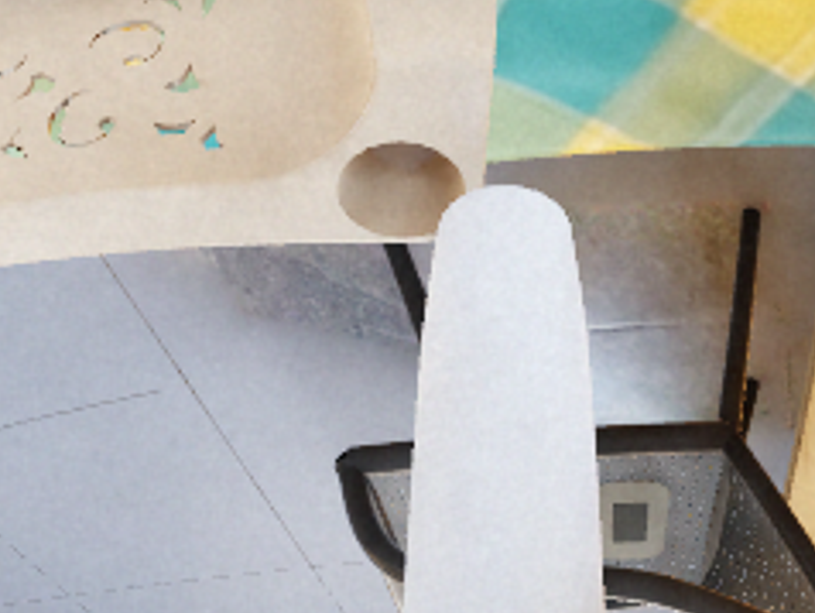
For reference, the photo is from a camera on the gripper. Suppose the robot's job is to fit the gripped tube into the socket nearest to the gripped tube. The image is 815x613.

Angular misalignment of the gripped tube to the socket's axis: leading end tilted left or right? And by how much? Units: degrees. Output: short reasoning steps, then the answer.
Leading end at [504, 233]
30 mm back along its center line: [504, 434]
If it were straight, that would be at [506, 434]
The difference has a component of 1.3 px left
At about 10.47 px/mm, that's 1.3 / 10.47 = 0.1 mm
Its back end leans asin(0.1 / 30) = 0° that way
Final answer: 0 deg
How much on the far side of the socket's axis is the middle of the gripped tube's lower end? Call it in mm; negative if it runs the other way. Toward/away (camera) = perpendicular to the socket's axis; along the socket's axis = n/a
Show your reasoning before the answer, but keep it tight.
Leading end at [504, 233], socket at [401, 191]
Gap along the axis ≈ 13.6 mm
Pushed straight in, it lands at [503, 166]
Its miss has a component of 28.9 px toward the camera
Scale that way ≈ 6.04 px/mm
Offset = 28.9 / 6.04 = 4.8 mm
Final answer: -4.8
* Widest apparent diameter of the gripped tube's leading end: 134 px
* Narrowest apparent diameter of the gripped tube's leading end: 97 px
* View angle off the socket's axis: 38 deg
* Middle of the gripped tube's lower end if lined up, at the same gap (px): [394, 258]
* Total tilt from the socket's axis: 0 deg
